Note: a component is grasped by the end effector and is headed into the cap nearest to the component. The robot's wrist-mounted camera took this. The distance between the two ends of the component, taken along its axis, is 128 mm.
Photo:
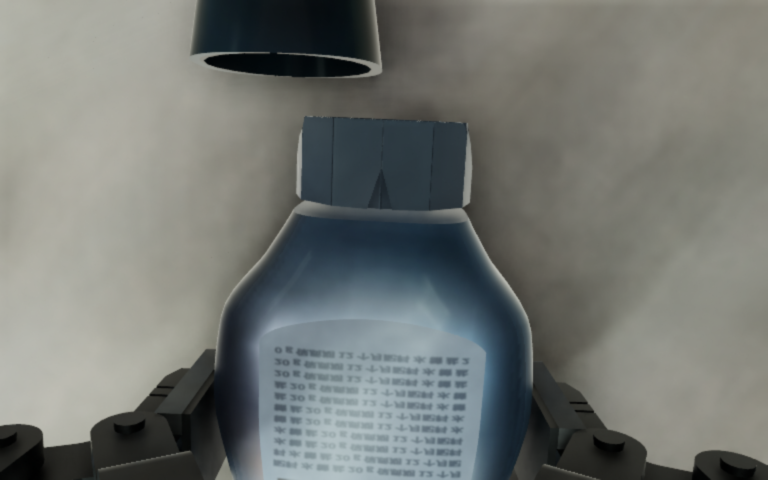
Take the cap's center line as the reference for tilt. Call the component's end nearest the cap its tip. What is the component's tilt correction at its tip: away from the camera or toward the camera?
The tip needs 3.3° away from the camera.

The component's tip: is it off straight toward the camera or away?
Toward, by 3.3°.

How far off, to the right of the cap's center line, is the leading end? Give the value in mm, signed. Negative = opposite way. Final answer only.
+20.1

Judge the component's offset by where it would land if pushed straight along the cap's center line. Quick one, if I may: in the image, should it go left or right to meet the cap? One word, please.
left

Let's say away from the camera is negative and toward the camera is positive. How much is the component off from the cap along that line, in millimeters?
+10.6 mm

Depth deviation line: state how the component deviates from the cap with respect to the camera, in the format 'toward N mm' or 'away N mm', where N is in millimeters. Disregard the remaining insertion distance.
toward 10.6 mm
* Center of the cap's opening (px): (288, 66)
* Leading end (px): (386, 118)
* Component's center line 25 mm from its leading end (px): (380, 241)
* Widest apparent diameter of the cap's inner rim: 166 px
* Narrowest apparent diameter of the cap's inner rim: 22 px
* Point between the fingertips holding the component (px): (372, 395)
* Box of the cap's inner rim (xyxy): [204, 53, 370, 77]
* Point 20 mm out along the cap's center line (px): (287, 161)
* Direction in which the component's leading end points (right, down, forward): [0.05, -0.98, -0.19]
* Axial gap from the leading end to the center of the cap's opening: 10.7 mm
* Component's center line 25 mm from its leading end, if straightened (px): (382, 242)
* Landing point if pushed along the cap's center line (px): (388, 63)
